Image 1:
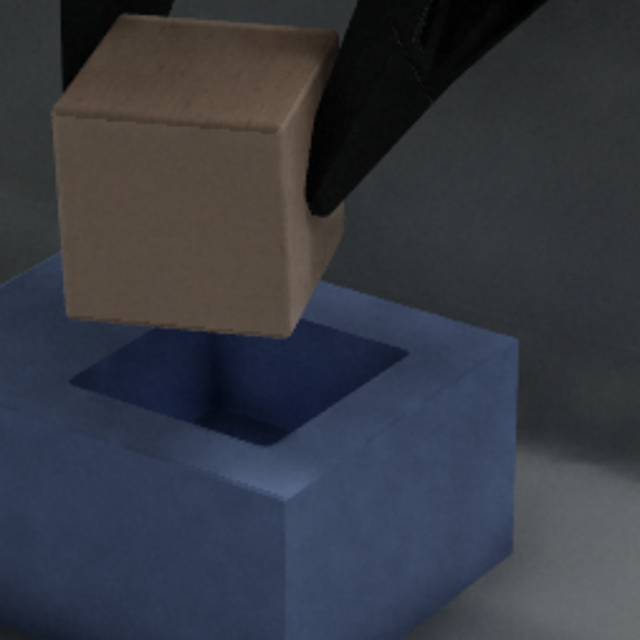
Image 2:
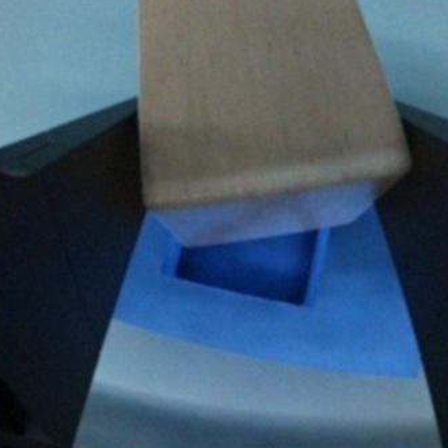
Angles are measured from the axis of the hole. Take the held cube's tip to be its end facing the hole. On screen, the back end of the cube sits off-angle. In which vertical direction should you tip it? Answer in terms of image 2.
Down
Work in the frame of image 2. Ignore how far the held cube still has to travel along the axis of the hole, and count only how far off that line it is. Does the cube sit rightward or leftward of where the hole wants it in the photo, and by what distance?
Rightward, 1 mm
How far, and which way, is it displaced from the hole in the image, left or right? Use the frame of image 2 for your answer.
1 mm right
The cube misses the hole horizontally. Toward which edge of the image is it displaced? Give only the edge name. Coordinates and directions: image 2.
right
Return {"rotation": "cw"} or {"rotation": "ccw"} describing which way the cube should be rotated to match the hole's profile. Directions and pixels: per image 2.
{"rotation": "cw"}
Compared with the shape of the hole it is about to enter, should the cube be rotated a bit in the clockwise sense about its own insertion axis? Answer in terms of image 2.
Yes
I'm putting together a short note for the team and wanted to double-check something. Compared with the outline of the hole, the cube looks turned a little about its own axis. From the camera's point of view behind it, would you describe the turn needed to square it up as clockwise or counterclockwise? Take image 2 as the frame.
Clockwise
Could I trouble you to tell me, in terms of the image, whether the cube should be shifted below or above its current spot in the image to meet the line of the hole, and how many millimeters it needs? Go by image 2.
Below, 13 mm
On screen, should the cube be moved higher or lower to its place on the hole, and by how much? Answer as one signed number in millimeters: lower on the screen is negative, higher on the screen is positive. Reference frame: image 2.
-13 mm
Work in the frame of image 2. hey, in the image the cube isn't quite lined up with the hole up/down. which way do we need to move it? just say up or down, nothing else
down
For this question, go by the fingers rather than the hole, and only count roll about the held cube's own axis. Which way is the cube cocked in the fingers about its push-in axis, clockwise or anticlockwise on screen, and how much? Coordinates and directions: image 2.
anticlockwise, 8.8°
